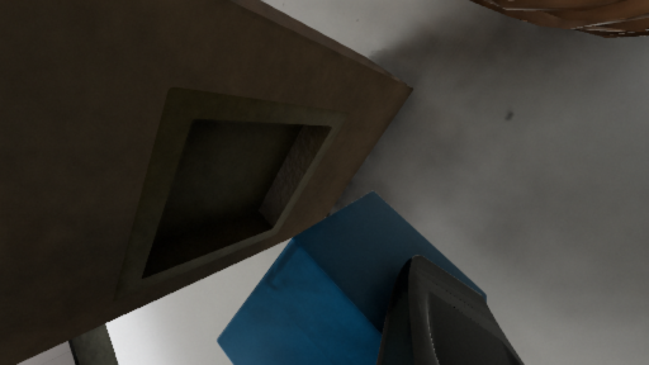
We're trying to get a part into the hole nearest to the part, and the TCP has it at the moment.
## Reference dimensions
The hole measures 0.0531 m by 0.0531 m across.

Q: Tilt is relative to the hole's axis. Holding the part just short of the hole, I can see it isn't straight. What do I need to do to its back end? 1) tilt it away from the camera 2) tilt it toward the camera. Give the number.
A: 2
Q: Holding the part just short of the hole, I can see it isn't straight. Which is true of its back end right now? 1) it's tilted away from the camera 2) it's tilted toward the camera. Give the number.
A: 1
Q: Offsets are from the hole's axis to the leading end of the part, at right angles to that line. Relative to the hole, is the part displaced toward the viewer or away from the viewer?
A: Away from the viewer
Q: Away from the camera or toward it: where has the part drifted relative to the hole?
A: Away from it
